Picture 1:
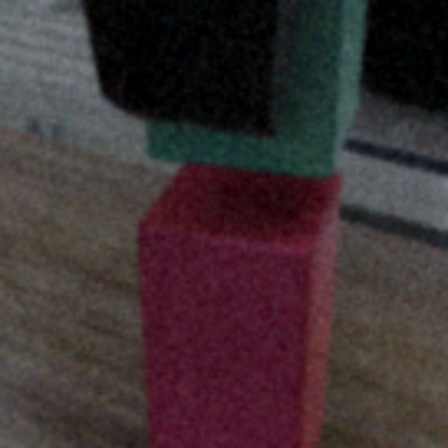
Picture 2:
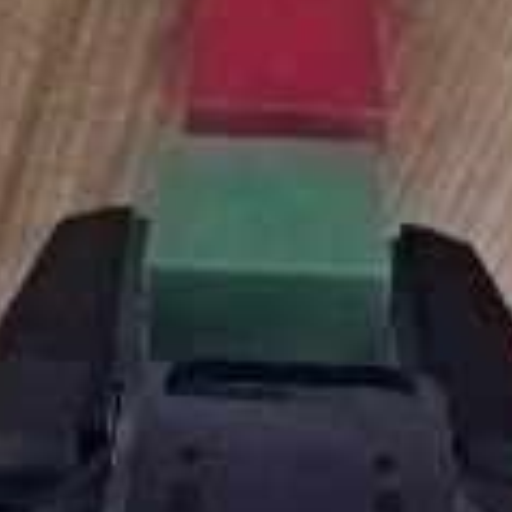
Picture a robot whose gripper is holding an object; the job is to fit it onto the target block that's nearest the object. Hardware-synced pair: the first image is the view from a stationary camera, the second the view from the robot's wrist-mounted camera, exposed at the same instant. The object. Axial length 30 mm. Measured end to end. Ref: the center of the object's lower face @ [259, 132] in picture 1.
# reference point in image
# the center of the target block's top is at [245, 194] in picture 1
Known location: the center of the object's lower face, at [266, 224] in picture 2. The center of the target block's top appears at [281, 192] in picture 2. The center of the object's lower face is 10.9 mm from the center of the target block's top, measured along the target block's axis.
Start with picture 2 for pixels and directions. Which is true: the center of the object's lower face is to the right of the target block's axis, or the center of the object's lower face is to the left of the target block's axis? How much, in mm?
Left, 2.0 mm

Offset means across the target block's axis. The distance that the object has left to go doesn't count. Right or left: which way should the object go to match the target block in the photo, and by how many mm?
Right, 2.0 mm

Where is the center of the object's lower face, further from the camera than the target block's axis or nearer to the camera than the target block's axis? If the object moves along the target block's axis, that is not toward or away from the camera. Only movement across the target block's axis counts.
Nearer

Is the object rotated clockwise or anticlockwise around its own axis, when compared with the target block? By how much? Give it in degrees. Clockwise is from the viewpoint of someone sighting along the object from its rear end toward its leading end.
Anticlockwise, 0.6 deg
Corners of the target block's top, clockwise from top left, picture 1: [189, 149], [343, 169], [313, 250], [133, 223]
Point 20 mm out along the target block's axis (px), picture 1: [247, 83]
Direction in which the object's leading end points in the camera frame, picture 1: [-0.01, 0.87, 0.50]
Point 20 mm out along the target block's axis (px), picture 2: [279, 274]
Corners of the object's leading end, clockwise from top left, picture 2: [160, 131], [379, 137], [364, 310], [160, 304]
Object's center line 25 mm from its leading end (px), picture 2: [263, 338]
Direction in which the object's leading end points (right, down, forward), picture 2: [0.07, -0.37, 0.92]
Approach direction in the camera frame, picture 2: [0.08, -0.37, 0.93]
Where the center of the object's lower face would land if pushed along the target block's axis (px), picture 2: [268, 182]
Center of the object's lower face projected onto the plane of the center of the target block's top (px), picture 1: [257, 190]
